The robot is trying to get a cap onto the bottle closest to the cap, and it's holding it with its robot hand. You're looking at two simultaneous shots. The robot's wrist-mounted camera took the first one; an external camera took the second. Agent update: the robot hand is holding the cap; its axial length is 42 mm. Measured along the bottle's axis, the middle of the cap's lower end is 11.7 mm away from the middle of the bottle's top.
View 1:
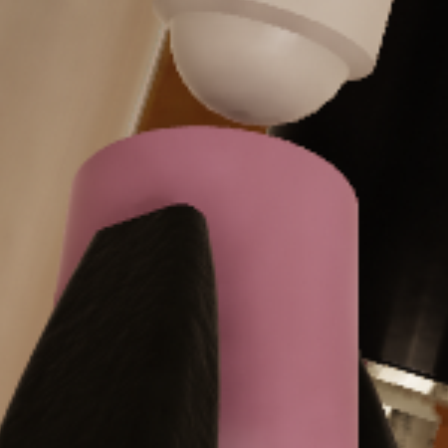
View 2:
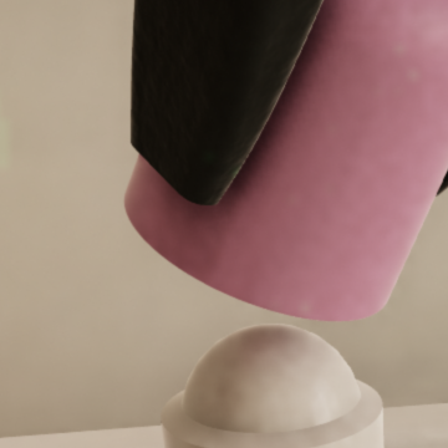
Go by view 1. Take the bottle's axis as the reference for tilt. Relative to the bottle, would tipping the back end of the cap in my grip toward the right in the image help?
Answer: No
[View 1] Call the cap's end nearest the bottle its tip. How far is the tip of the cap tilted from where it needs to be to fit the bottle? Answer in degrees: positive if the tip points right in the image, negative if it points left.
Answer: -11°
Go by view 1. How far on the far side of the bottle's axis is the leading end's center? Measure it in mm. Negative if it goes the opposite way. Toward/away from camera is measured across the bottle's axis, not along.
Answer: 0.4
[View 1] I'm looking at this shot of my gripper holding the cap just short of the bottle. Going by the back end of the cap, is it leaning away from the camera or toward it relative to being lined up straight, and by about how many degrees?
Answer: Toward the camera, 23°
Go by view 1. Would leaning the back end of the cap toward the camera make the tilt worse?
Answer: Yes
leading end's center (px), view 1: (213, 206)
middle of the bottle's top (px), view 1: (237, 119)
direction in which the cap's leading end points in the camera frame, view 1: [0.08, -0.79, 0.61]
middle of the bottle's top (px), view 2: (266, 329)
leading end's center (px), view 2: (258, 244)
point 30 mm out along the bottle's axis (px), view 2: (252, 102)
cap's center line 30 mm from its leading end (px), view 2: (345, 29)
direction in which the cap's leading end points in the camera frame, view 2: [-0.36, 0.80, 0.48]
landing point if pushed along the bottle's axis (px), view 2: (263, 330)
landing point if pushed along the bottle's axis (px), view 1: (238, 120)
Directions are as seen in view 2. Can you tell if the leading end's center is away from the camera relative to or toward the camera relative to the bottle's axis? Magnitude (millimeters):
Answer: toward, 0.3 mm
